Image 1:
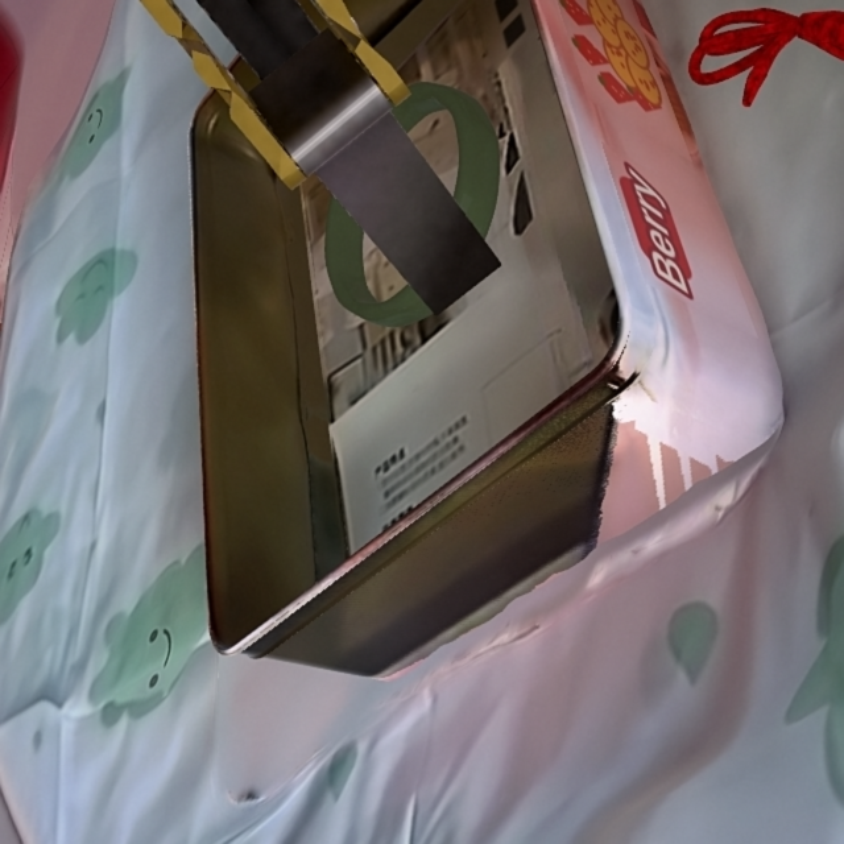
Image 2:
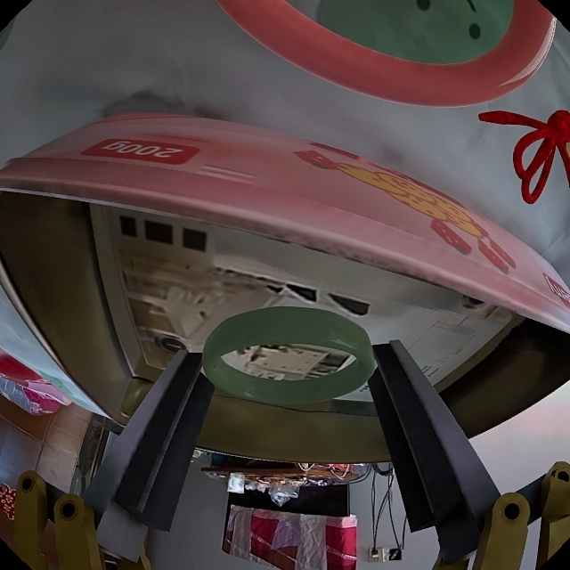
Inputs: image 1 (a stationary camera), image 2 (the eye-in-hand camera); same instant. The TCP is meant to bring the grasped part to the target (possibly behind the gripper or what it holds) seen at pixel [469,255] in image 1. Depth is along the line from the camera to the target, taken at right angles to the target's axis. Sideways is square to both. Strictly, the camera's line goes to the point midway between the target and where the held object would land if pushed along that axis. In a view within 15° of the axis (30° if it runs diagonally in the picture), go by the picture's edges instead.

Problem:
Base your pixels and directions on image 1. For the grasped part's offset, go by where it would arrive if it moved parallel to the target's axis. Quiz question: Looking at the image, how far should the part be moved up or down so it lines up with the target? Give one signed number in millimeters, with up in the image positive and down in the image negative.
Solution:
-6 mm
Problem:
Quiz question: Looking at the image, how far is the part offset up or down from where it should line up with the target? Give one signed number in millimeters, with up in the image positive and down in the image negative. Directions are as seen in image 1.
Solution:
+6 mm
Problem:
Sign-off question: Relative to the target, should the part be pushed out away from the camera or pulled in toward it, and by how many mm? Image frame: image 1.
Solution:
In toward the camera, 17 mm
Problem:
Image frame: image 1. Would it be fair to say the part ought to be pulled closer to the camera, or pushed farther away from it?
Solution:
pulled
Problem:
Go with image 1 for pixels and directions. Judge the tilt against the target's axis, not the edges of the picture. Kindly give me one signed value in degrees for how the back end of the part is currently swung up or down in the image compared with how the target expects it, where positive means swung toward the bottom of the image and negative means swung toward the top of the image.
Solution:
+5°
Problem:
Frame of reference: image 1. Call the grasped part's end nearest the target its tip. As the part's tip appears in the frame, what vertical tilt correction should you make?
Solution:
Tip tilted down
